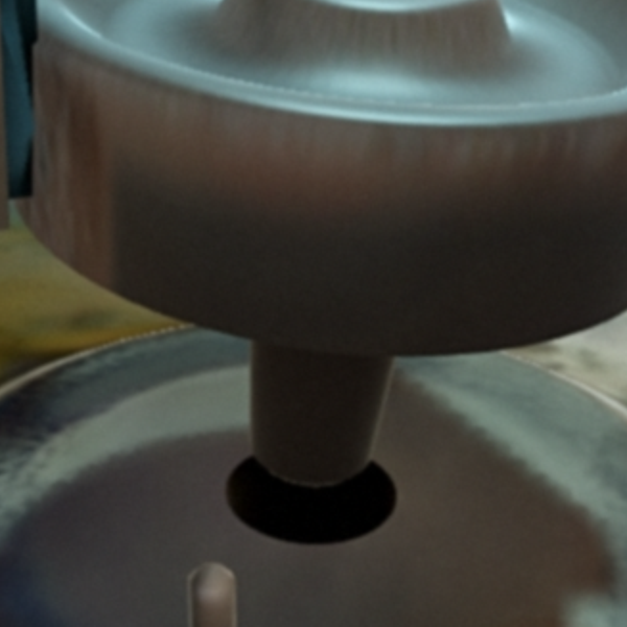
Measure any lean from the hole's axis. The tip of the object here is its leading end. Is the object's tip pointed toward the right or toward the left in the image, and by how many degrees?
Toward the left, 4°
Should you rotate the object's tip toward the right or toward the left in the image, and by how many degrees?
Toward the right, 4°
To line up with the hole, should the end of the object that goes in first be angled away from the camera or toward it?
toward
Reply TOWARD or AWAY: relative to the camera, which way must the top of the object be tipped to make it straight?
AWAY
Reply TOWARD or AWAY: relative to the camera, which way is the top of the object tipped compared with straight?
TOWARD
